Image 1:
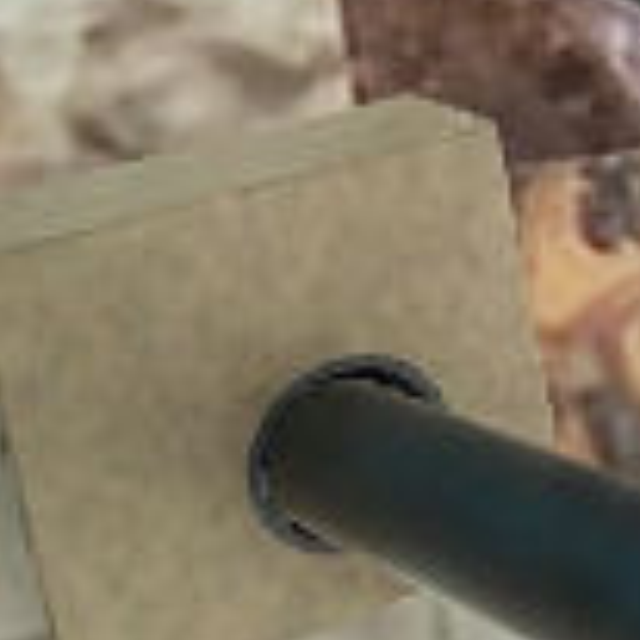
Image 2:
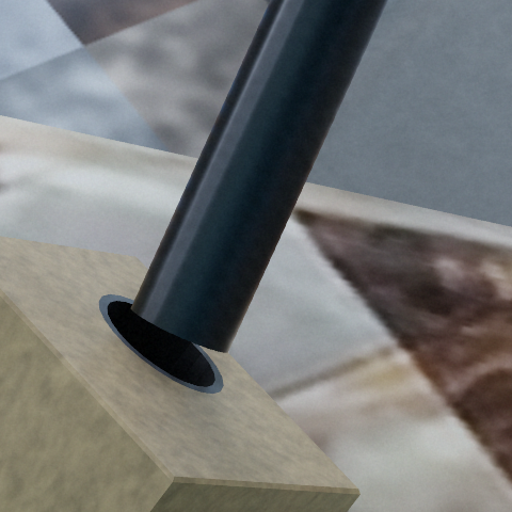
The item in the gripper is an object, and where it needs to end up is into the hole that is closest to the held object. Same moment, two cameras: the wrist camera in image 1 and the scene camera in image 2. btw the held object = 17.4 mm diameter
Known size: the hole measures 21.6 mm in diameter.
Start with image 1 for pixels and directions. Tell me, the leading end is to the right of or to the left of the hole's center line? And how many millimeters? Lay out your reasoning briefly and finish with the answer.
Leading end at (334, 450), hole at (353, 454)
Gap along the axis ≈ 5.2 mm
Pushed straight in, it lands at (324, 438)
Its miss has a component of 29.4 px left
Scale that way ≈ 8.43 px/mm
Offset = 29.4 / 8.43 = 3.5 mm
Answer: 3.5 mm left
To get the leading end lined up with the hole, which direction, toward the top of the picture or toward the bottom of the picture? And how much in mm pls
2.7 mm down
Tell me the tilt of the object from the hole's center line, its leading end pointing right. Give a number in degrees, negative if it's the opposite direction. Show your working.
Leading end at (334, 450)
50 mm back along its center line: (593, 566)
If it were straight, that would be at (461, 606)
The difference has a component of 144.1 px right
At about 10.3 px/mm, that's 144.1 / 10.3 = 14.0 mm
Its rear end leans asin(14.0 / 50) = 16° that way, so its leading end points left
Answer: -16
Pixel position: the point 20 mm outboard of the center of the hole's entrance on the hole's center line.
(396, 506)
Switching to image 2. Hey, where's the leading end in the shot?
(179, 329)
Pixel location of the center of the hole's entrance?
(161, 343)
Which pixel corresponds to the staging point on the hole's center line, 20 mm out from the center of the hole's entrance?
(231, 250)
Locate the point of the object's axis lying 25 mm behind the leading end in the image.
(242, 191)
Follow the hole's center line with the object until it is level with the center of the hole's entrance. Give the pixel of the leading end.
(161, 354)
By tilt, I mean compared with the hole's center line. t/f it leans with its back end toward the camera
false
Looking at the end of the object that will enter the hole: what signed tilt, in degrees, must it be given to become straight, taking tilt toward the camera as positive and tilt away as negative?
-10°
